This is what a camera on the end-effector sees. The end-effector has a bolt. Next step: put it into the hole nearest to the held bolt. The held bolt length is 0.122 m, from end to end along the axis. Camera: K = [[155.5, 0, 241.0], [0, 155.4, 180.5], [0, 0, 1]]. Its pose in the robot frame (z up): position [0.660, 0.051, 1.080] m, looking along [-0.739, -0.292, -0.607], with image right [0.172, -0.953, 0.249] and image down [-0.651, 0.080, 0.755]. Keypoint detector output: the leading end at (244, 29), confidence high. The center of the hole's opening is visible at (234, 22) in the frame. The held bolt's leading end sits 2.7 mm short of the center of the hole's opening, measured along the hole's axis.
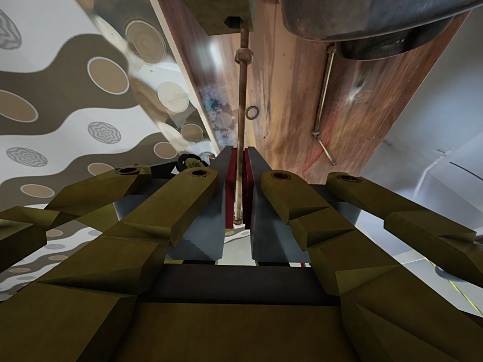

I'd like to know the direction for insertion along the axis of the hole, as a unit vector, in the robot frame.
[0.86, 0.00, -0.51]

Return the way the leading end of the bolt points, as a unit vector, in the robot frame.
[0.86, -0.02, -0.51]

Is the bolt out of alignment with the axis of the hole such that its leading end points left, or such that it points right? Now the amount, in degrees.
right, 1.2°

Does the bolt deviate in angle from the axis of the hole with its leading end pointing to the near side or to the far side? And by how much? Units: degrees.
far side, 0.1°

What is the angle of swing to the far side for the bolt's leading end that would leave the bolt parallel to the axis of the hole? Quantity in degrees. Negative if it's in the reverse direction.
-0.1

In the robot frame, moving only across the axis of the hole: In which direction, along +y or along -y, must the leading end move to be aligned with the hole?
+y

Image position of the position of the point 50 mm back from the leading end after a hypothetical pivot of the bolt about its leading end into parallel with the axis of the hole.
(242, 127)

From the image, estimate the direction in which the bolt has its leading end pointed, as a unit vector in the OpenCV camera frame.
[0.04, -0.95, -0.32]

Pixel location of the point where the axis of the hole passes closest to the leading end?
(234, 29)

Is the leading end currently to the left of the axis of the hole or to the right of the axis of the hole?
right

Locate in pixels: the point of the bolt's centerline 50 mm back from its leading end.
(241, 127)

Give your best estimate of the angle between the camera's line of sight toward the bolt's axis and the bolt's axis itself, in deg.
64.6°
